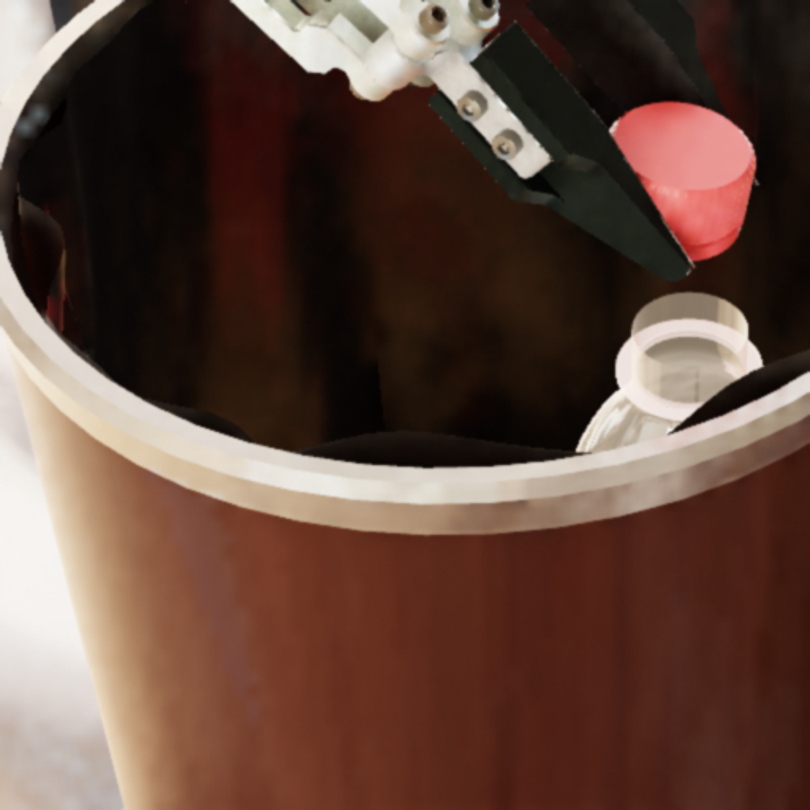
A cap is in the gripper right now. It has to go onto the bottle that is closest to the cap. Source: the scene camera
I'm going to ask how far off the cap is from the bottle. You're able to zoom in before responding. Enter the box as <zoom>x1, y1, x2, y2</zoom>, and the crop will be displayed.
<zoom>330, 170, 810, 650</zoom>
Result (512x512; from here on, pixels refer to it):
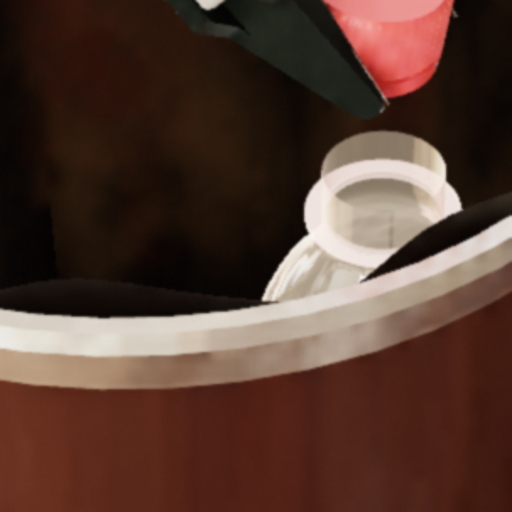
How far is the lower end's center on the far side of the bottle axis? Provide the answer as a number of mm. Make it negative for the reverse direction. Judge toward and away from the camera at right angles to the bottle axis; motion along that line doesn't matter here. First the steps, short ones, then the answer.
Lower end at [359, 45], bottle at [382, 209]
Gap along the axis ≈ 49.6 mm
Pushed straight on, it lands at [356, 234]
Its miss has a component of 25.7 px towards the camera
Scale that way ≈ 3.26 px/mm
Offset = 25.7 / 3.26 = 7.9 mm
Answer: -7.9
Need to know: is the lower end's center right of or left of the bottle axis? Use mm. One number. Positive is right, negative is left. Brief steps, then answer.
Lower end at [359, 45], bottle at [382, 209]
Gap along the axis ≈ 49.6 mm
Pushed straight on, it lands at [356, 234]
Its miss has a component of 25.8 px left
Scale that way ≈ 4.88 px/mm
Offset = 25.8 / 4.88 = 5.3 mm
Answer: -5.3
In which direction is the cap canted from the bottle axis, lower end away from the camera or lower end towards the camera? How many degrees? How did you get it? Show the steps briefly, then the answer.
If it were straight, the cap would be seen about 52° from end-on
It's seen about 50° from end-on
Its rear end leans 52 - 50 = 2° towards the camera, so its lower end points away from the camera
Answer: Away, 2°
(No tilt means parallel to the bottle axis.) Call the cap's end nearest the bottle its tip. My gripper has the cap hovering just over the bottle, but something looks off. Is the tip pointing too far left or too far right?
Too far left.
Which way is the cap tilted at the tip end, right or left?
Left
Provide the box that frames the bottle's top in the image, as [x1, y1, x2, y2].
[305, 159, 461, 262]
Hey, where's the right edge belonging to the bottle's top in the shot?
[462, 211]
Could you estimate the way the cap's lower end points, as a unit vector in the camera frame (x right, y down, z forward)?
[-0.09, 0.69, 0.72]
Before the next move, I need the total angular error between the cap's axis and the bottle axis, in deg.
10°
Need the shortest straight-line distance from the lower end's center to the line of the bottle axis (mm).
9.5 mm
